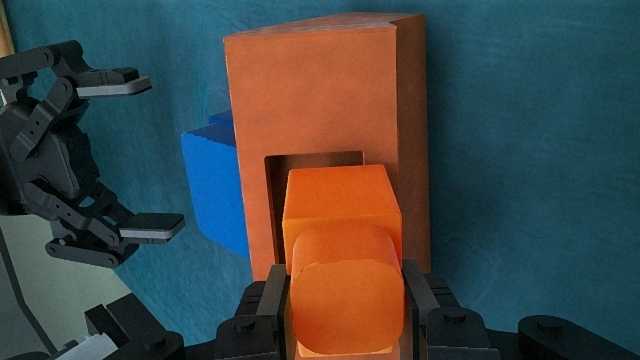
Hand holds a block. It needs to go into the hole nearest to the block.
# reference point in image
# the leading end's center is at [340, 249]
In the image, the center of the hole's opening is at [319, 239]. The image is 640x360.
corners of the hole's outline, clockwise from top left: [263, 155], [364, 150], [370, 314], [281, 318]
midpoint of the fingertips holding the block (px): [345, 300]
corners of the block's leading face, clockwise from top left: [288, 169], [384, 163], [385, 320], [301, 324]
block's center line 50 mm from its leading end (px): [348, 342]
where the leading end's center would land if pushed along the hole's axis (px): [340, 243]

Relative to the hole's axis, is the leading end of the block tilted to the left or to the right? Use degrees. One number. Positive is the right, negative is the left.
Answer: -1

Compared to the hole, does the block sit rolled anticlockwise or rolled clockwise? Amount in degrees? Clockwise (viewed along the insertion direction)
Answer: clockwise, 1°

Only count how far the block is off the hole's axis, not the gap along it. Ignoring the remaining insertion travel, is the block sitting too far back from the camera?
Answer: Yes.

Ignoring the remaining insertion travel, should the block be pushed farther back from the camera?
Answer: No.

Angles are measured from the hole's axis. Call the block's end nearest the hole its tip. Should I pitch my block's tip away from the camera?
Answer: Yes.

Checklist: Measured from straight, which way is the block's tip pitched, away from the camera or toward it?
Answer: The tip is pitched 2° toward the camera.

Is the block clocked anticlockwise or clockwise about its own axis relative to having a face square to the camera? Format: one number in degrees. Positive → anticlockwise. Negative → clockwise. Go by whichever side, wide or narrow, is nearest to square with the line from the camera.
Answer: -2
